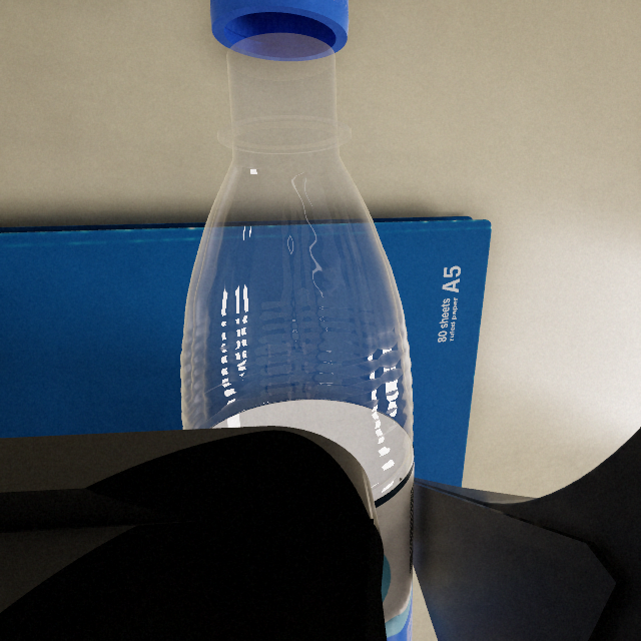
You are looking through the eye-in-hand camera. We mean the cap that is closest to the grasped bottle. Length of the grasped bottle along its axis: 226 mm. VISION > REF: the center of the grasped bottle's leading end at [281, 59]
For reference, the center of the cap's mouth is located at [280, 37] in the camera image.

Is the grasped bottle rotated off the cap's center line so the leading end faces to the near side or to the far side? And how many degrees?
far side, 5°
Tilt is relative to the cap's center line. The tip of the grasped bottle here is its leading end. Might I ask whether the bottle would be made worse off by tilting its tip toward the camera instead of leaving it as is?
No
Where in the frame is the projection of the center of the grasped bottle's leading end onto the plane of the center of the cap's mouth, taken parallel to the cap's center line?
[281, 34]
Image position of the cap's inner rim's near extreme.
[280, 12]
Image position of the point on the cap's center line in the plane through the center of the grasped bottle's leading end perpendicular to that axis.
[280, 63]
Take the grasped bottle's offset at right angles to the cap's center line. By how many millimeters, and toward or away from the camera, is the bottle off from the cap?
2.1 mm toward the camera.
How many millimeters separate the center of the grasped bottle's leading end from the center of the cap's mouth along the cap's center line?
5.2 mm
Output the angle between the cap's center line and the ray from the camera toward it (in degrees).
71°
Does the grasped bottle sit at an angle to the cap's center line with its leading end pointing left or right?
left
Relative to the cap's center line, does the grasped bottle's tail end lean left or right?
right
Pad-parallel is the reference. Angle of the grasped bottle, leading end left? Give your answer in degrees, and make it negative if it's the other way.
1
